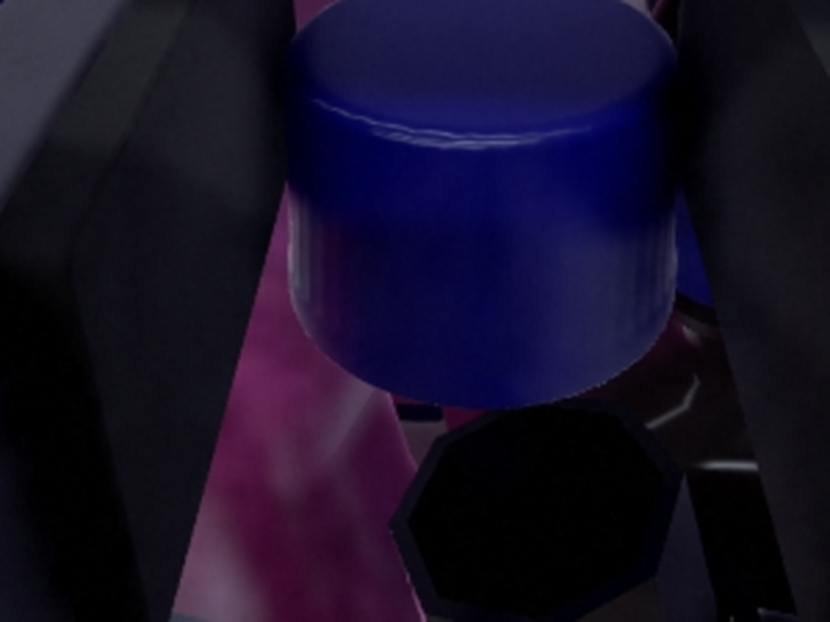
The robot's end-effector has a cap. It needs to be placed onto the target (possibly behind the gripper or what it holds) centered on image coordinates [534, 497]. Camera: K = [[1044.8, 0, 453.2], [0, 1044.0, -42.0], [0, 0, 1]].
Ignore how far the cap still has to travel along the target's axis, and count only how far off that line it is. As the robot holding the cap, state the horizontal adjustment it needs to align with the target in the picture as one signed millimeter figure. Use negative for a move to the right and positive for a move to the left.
+1.1 mm
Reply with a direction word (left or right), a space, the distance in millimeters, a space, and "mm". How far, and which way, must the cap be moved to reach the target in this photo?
left 1.1 mm
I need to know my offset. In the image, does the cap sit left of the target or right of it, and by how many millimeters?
Right of it, 1.1 mm
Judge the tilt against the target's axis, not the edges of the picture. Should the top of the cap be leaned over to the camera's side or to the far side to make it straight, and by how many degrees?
To the far side, 5 degrees.
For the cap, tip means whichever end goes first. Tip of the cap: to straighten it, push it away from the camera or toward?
Toward
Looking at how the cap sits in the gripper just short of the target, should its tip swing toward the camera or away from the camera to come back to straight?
Its tip should swing 5° toward the camera.
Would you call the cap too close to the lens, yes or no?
No
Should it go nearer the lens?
Yes
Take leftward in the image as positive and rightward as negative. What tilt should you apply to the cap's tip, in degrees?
-13°
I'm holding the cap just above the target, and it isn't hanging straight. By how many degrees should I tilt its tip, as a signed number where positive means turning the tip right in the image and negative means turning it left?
13°
